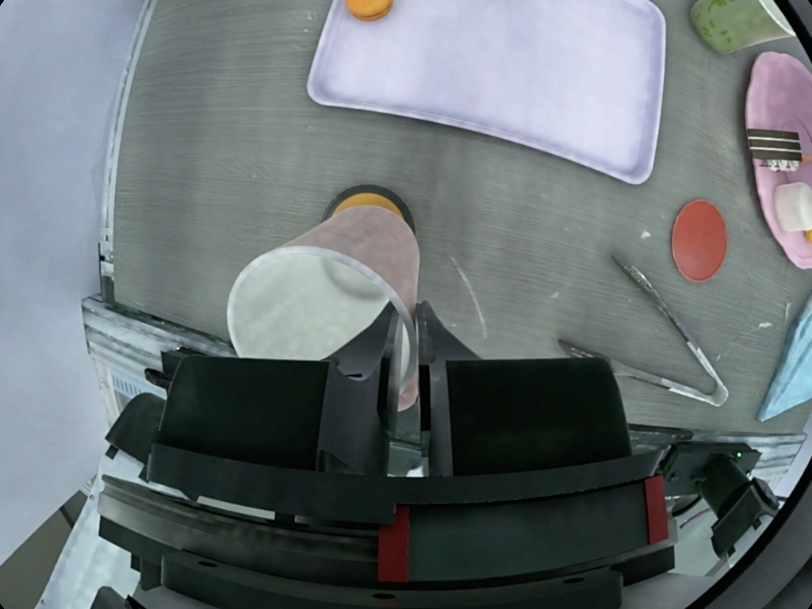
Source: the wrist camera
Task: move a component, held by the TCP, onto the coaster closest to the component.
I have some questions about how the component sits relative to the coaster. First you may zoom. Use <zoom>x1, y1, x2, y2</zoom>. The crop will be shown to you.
<zoom>280, 60, 570, 350</zoom>
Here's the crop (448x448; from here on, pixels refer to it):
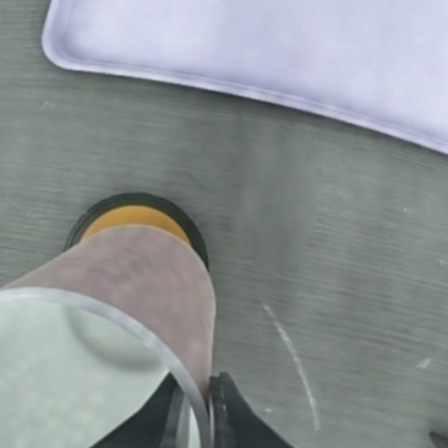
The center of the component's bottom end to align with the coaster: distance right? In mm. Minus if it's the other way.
-15.6
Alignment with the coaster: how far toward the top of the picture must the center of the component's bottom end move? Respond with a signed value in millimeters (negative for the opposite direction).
9.7
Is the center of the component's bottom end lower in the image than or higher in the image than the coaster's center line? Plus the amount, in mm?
Lower, 9.7 mm
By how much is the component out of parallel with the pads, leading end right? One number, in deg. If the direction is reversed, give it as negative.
5
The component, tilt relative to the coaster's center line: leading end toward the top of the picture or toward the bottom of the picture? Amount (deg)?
Up, 13 deg
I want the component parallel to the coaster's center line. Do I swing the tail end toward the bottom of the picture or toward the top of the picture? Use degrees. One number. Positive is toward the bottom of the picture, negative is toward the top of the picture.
-13
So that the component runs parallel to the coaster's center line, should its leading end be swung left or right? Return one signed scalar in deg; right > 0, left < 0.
0
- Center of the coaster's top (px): (133, 267)
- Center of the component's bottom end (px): (138, 297)
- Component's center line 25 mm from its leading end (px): (125, 318)
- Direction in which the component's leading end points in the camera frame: [0.11, -0.47, 0.87]
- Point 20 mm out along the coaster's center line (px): (124, 270)
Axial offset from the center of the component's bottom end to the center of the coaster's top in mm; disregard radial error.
Unclear when looking along the axis: roughly 43 to 74 mm. A look from the side would settle it.
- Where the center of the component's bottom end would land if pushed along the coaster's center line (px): (161, 285)
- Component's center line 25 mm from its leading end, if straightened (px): (124, 305)
